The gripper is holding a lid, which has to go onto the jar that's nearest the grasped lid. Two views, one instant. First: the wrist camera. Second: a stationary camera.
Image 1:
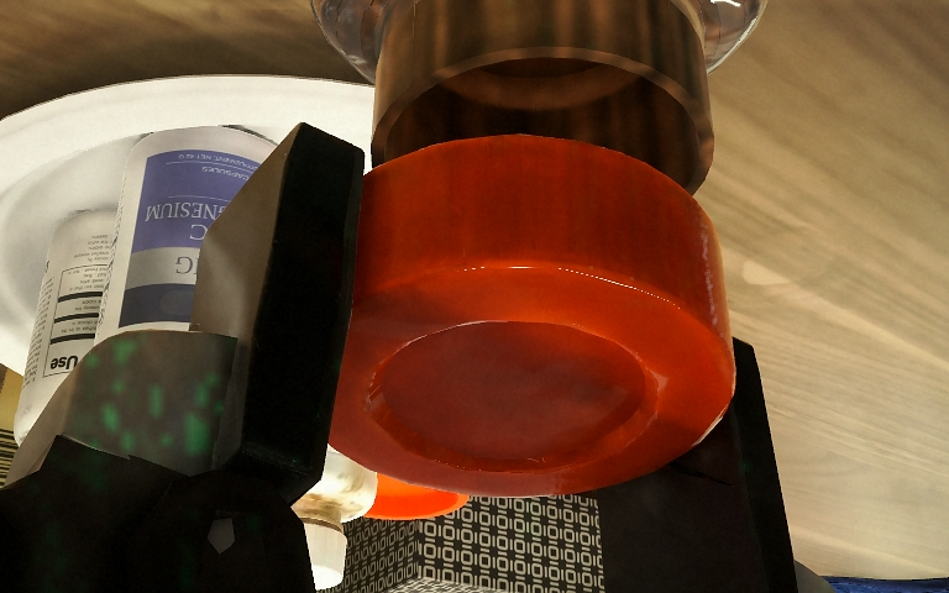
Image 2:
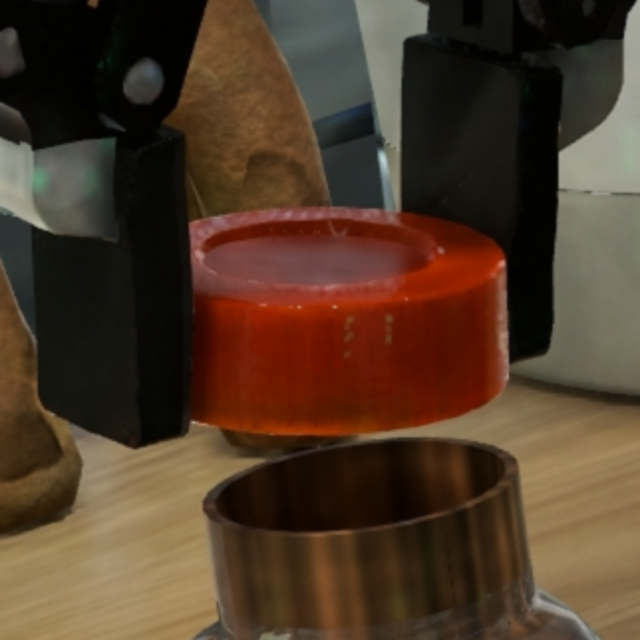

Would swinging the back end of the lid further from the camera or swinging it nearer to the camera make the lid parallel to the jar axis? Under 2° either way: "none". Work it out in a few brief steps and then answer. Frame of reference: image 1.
If it were straight, the lid would be seen about 60° from end-on
It's seen about 53° from end-on
Its back end leans 60 - 53 = 7° nearer to the camera, so its leading end points further from the camera
Answer: Further
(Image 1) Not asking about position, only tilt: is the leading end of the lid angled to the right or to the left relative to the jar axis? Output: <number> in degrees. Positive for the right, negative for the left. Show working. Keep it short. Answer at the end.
Leading end at (511, 280)
10 mm back along its center line: (512, 358)
If it were straight, that would be at (512, 364)
The difference has a component of 0.1 px to the right
At about 9.85 px/mm, that's 0.1 / 9.85 = 0.0 mm
Its back end leans asin(0.0 / 10) = 0° that way
Answer: 0
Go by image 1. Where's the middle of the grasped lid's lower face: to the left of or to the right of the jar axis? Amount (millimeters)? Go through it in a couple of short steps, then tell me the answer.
Leading end at (511, 280), jar at (541, 163)
Gap along the axis ≈ 12.1 mm
Pushed straight on, it lands at (511, 186)
Its miss has a component of 29.8 px to the left
Scale that way ≈ 9.09 px/mm
Offset = 29.8 / 9.09 = 3.3 mm
Answer: Left, 3.3 mm
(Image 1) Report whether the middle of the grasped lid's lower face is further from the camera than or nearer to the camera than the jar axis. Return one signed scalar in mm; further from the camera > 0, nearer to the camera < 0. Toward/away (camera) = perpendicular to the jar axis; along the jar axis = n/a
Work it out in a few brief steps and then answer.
Image 1: leading end at (511, 280), jar at (541, 163)
Image 2: leading end at (318, 378), jar at (360, 484)
Let g be the gap along the axis, d the offset away from image 1's camera, and s the offset to the right in image 1
s ≈ -3.3 mm
In image 1 it looks 12.2 mm out along the axis: 0.81 g + 0.59 d + 0.01 s = 12.2
In image 2 it looks -3.0 mm across the axis (right is positive): -0.96 d - 0.28 s = -3.0
Solving: g = 12.1 mm, d = 4.1 mm
Answer: 4.1
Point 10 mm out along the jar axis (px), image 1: (542, 242)
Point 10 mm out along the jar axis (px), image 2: (348, 402)
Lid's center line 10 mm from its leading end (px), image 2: (317, 296)
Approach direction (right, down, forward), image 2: [0.14, 0.97, 0.21]
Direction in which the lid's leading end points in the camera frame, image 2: [0.02, 0.97, 0.25]
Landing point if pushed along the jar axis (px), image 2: (332, 478)
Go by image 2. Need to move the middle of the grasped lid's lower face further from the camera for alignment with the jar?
No
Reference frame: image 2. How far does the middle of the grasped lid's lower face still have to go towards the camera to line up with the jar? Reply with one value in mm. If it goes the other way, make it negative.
4.3
